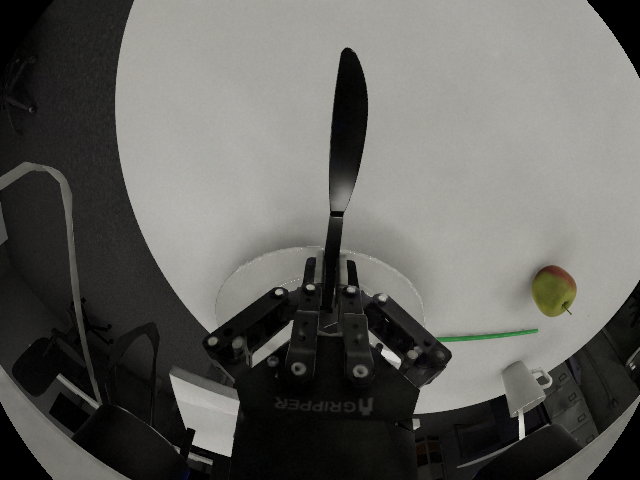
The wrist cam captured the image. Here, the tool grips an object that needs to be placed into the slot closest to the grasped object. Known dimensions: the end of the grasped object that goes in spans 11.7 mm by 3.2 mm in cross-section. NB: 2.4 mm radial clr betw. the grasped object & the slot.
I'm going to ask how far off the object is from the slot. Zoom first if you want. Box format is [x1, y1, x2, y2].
[280, 250, 380, 350]
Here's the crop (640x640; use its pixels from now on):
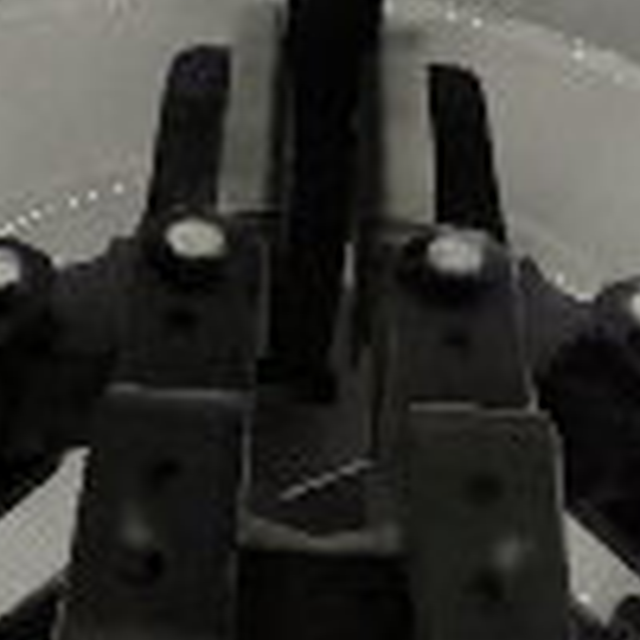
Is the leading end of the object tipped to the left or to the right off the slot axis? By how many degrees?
Right, 0.6°
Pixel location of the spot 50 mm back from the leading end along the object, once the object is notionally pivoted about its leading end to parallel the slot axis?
(326, 104)
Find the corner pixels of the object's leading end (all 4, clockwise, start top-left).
(246, 366), (322, 368), (322, 386), (246, 384)
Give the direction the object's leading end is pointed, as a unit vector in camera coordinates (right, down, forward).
[-0.05, 0.71, 0.70]
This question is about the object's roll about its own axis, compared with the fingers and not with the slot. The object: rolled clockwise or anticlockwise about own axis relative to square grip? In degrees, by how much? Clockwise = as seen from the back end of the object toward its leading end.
Anticlockwise, 2.3°
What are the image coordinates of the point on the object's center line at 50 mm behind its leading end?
(311, 173)
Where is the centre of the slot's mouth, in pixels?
(283, 383)
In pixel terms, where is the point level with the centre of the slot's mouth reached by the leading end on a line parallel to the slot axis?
(283, 386)
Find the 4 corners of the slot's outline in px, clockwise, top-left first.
(228, 360), (337, 367), (339, 406), (227, 399)
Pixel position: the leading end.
(284, 376)
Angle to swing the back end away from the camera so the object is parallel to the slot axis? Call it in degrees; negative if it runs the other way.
14.3
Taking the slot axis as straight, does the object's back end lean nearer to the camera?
Yes
